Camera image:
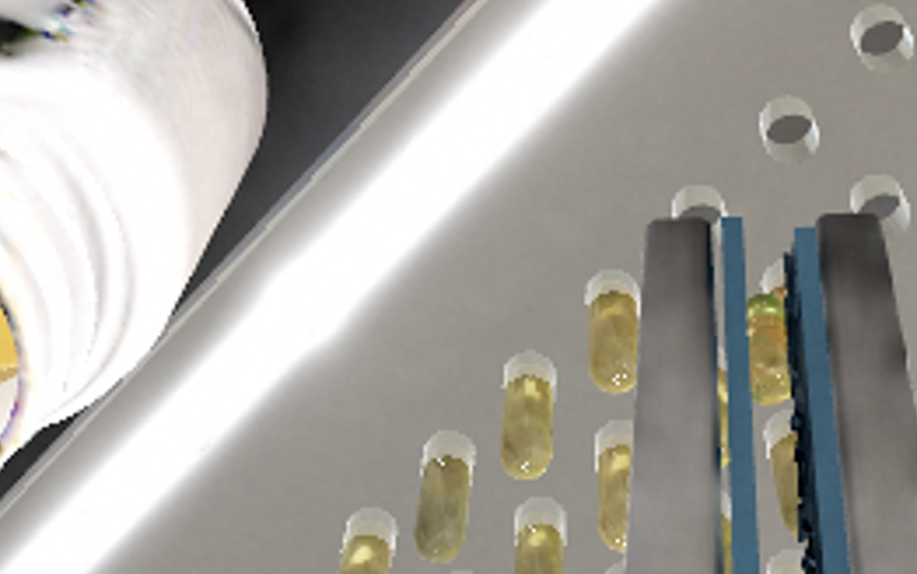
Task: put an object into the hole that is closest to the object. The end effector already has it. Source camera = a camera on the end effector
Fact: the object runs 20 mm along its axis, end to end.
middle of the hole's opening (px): [700, 228]
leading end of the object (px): [763, 311]
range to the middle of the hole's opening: 19.6 cm
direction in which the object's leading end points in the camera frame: [0.03, -0.18, 0.98]
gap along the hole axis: 2.29 cm
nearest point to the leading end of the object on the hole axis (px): [716, 330]
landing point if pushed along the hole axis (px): [742, 211]
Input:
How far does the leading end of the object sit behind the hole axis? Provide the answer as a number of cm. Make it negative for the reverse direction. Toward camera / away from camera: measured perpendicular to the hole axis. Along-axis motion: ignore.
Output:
-0.12
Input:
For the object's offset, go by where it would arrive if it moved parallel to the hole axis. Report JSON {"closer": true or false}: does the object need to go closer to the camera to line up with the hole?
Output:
{"closer": false}
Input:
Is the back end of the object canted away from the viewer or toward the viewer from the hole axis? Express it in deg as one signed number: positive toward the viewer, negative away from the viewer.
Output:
11
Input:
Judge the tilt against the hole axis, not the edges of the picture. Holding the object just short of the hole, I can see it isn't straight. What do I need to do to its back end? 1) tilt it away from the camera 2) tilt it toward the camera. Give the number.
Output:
1
